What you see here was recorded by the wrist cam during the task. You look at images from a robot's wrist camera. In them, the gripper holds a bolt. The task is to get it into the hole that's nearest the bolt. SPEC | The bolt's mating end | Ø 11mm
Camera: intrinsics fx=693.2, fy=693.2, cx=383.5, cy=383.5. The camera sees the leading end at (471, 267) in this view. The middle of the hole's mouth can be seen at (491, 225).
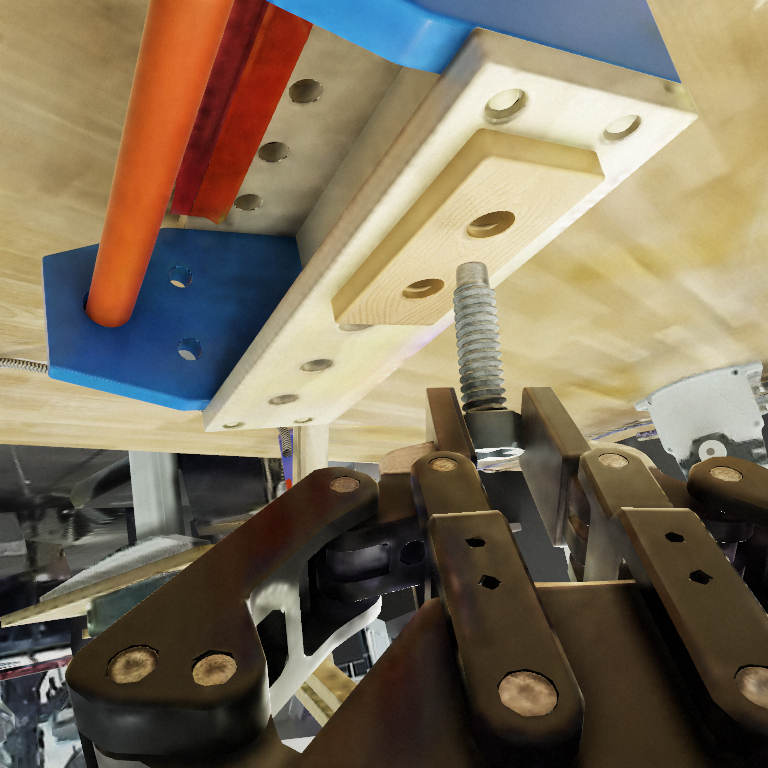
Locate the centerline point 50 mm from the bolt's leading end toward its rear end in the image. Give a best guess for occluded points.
(488, 451)
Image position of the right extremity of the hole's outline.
(515, 217)
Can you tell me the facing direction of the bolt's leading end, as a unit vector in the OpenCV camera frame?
[-0.05, -0.96, 0.28]
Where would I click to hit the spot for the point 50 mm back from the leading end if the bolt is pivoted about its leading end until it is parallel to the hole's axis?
(521, 445)
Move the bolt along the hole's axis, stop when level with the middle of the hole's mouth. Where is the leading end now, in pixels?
(461, 231)
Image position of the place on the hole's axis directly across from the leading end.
(501, 261)
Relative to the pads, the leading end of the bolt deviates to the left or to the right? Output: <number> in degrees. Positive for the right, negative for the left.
-1
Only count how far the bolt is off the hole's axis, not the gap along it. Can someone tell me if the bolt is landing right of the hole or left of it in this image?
It's landing left of it.
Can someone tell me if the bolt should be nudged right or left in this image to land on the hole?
It should be nudged right.
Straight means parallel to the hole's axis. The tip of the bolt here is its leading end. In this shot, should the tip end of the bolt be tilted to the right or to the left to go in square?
It should be tilted to the left.
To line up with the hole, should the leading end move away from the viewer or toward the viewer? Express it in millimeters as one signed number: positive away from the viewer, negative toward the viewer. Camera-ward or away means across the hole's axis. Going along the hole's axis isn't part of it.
2.4
